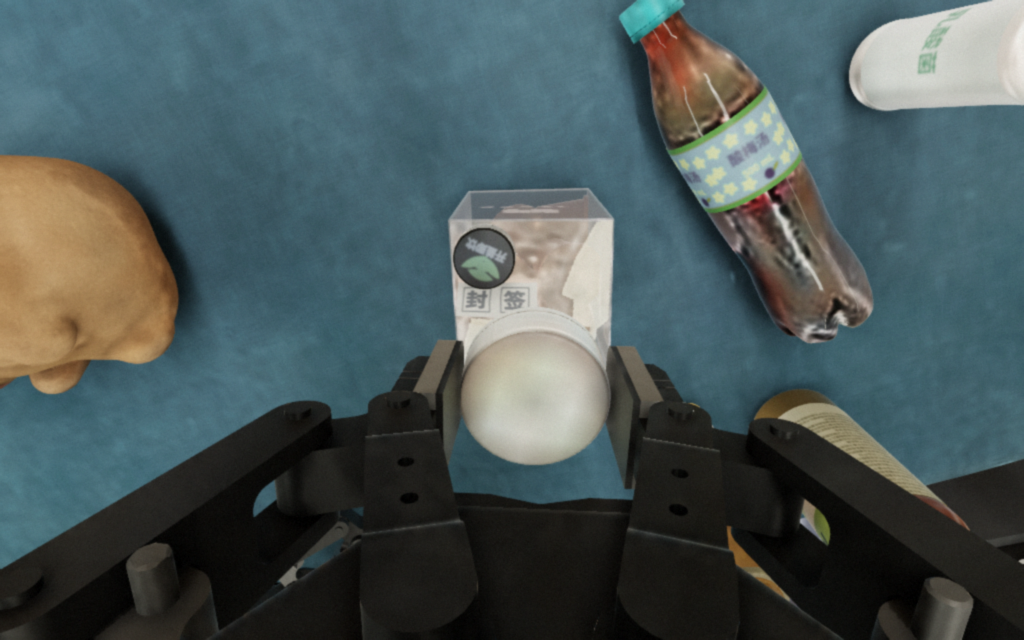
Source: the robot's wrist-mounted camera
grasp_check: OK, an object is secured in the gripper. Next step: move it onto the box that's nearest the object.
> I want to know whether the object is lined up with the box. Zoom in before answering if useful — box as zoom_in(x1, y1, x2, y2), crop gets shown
zoom_in(300, 80, 740, 520)
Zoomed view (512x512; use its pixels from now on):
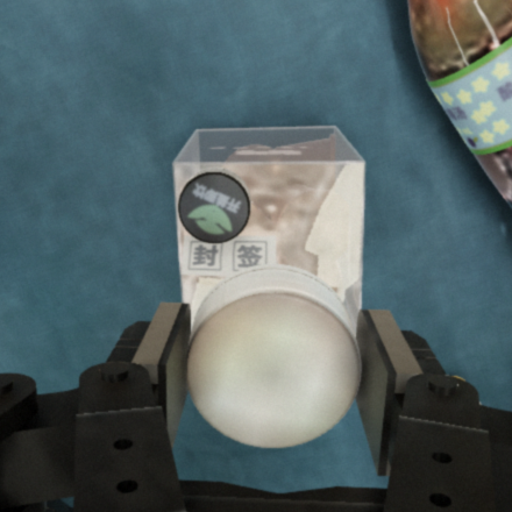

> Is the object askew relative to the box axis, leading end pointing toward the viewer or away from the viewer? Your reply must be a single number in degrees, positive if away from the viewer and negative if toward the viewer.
1

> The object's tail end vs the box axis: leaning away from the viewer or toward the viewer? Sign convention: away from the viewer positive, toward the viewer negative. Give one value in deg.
-1

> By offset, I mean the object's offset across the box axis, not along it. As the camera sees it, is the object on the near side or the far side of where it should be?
the near side

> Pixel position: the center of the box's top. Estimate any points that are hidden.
(270, 254)

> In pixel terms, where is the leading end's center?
(271, 340)

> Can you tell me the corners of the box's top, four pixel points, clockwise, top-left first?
(171, 162), (367, 157), (361, 338), (184, 342)

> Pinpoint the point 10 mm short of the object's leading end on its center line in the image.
(272, 357)

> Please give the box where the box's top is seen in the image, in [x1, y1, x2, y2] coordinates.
[171, 157, 367, 342]

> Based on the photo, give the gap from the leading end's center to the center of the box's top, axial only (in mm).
119.6

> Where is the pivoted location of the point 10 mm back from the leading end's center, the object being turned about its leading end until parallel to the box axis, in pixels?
(272, 358)
